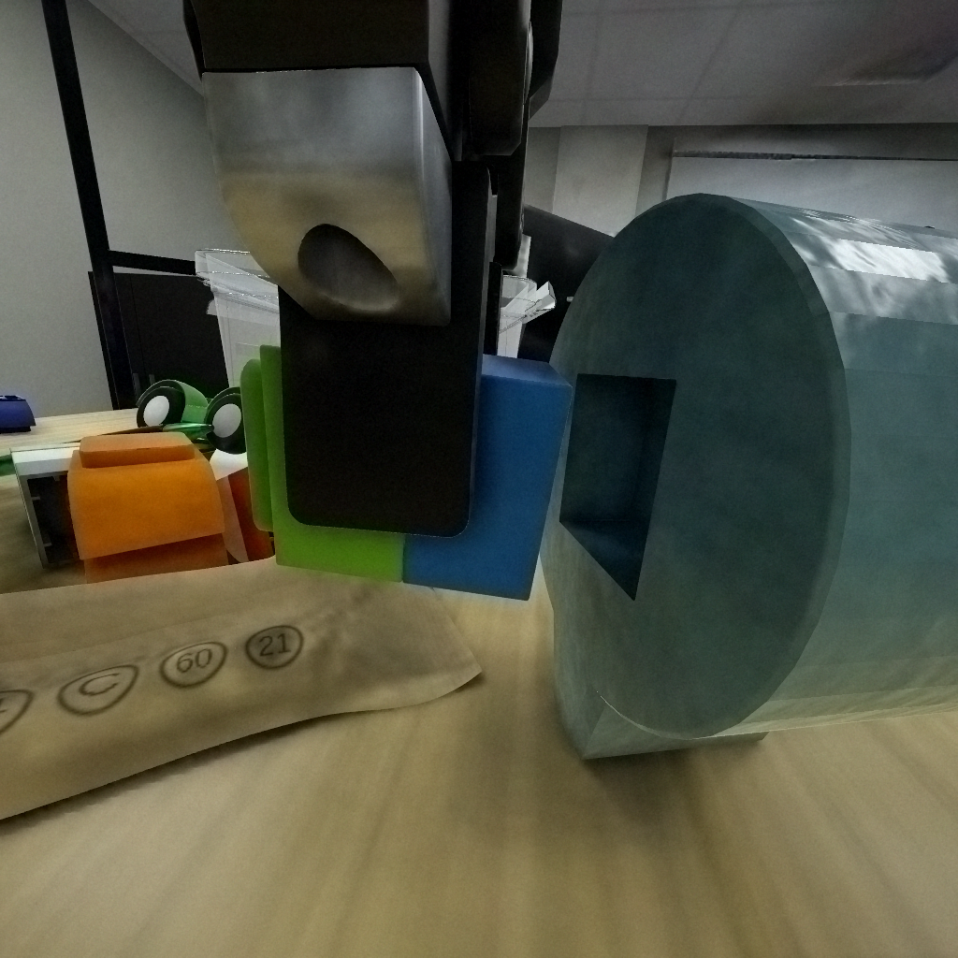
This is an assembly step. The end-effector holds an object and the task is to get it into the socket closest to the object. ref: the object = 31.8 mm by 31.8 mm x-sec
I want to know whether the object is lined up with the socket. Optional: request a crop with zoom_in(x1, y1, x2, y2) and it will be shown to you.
zoom_in(440, 190, 910, 660)
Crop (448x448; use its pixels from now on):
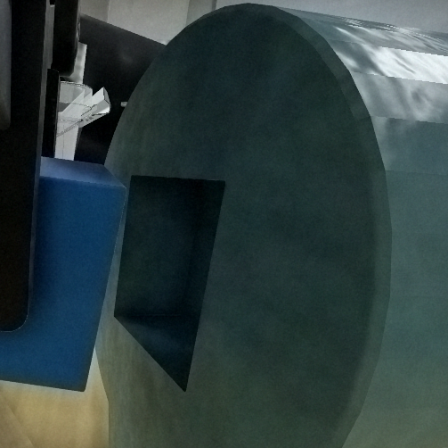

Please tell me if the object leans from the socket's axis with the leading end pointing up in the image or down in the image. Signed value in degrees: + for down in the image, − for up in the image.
7

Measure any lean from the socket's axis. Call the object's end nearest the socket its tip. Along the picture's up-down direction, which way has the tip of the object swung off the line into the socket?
Downward

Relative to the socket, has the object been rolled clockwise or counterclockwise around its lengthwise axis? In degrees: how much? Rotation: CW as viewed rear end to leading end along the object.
clockwise, 7°

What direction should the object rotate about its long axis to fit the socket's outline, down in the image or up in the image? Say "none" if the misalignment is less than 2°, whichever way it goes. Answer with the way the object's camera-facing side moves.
up

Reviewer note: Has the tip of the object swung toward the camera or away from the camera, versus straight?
The tip has swung 11° toward the camera.

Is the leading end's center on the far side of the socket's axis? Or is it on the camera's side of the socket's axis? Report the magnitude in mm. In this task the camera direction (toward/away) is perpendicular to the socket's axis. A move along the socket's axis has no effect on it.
camera's side, 0.6 mm

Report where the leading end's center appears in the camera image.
[95, 264]

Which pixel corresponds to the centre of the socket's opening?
[154, 267]

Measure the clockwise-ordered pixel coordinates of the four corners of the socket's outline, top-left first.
[131, 174], [226, 180], [185, 393], [113, 315]

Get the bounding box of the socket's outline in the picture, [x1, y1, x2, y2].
[113, 174, 226, 393]

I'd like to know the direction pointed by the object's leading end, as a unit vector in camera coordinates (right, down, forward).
[0.99, 0.14, -0.01]

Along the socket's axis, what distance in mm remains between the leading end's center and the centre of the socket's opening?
11.6 mm

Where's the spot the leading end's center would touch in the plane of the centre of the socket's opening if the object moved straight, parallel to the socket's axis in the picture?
[155, 265]

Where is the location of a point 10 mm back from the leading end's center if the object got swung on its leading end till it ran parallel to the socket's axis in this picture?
[40, 262]

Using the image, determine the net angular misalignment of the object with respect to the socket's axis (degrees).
13°
